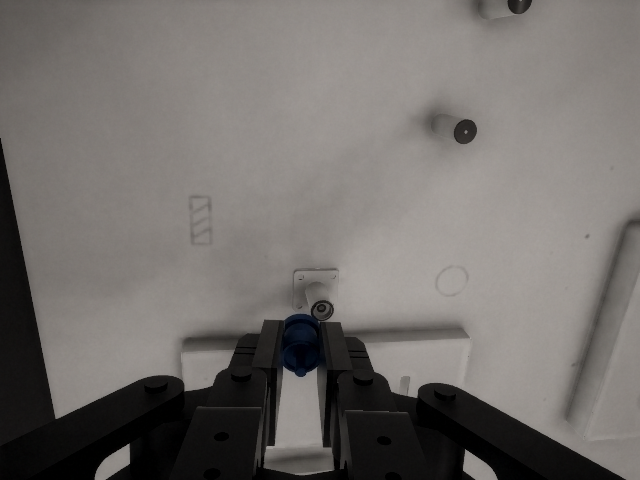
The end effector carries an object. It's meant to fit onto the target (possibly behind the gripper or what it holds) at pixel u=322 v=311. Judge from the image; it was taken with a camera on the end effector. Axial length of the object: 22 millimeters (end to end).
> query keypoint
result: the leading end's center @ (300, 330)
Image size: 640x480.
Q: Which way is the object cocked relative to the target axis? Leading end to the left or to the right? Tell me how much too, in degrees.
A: 8.3° right

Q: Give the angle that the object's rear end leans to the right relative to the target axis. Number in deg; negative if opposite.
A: -8.3

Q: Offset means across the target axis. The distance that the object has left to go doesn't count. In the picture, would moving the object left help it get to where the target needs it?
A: No

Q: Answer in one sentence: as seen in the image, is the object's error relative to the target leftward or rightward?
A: Its error is leftward.

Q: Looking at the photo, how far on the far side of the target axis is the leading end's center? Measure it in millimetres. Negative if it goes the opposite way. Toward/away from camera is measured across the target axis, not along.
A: 3.8

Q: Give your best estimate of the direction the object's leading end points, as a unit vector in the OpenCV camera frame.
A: [-0.02, -0.41, 0.91]

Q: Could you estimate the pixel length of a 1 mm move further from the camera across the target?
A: 2.4

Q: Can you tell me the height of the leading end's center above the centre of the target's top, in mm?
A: 1.9

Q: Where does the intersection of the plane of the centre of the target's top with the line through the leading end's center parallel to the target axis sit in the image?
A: (300, 327)

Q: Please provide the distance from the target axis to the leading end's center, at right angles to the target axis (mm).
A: 9.9
